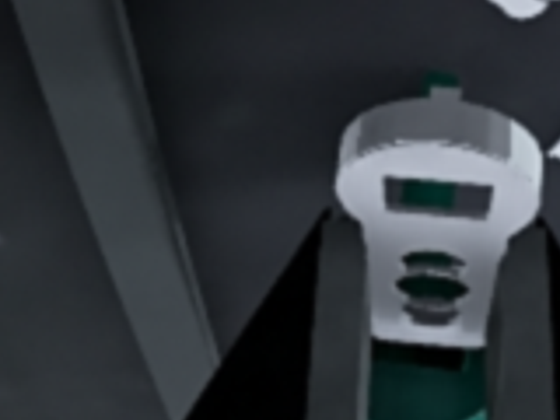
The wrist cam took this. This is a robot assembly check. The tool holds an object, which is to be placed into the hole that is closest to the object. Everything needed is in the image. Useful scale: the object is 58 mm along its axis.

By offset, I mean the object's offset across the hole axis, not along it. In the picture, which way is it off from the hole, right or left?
right

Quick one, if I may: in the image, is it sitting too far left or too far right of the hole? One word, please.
right

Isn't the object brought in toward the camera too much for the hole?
No

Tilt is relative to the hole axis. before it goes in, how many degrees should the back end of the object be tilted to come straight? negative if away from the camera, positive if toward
-10.0°

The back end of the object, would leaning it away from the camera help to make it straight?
Yes

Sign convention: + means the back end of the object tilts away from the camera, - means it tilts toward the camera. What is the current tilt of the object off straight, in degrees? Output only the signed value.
-10.0

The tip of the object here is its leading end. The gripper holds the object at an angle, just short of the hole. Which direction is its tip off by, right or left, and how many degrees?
Right, 3.6 degrees

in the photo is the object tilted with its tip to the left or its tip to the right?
right

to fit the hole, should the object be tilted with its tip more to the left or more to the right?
left
